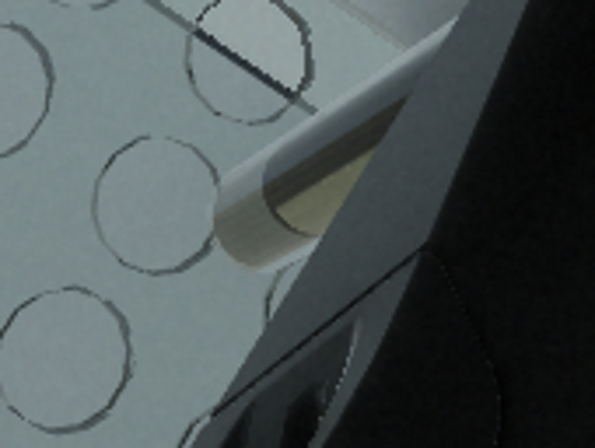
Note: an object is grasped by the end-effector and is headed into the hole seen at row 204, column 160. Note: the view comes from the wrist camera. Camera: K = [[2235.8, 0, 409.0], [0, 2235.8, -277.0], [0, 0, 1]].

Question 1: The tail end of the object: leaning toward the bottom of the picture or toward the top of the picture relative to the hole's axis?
Up
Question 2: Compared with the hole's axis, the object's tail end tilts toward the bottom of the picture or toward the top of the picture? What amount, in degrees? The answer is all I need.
13 deg up
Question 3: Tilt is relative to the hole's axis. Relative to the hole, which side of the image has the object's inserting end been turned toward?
Left
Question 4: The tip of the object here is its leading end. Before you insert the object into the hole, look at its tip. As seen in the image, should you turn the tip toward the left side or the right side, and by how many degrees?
The right side, 5 degrees
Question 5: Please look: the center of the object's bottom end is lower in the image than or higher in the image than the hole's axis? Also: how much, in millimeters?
1 mm lower
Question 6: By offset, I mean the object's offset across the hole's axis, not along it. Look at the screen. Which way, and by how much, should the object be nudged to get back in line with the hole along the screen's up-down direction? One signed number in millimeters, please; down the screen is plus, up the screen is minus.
-1 mm
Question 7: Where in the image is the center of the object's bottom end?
[256, 219]
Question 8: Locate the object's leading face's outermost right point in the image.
[307, 220]
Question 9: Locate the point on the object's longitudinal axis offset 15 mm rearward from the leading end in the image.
[323, 178]
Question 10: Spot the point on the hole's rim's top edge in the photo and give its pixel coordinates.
[162, 136]
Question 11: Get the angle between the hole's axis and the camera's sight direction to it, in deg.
14
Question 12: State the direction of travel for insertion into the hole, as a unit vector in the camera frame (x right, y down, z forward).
[-0.34, 0.21, 0.92]
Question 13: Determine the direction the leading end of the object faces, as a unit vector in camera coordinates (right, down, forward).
[-0.42, 0.41, 0.81]
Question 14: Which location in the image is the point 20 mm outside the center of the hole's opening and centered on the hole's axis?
[220, 201]
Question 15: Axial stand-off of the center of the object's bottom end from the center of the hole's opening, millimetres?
Hard to tell when looking along the axis: about 2 to 24 mm. A side view would help.
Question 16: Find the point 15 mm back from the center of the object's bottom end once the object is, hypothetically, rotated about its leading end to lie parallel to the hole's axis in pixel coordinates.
[308, 219]
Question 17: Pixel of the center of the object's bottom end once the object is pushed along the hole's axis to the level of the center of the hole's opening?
[239, 219]
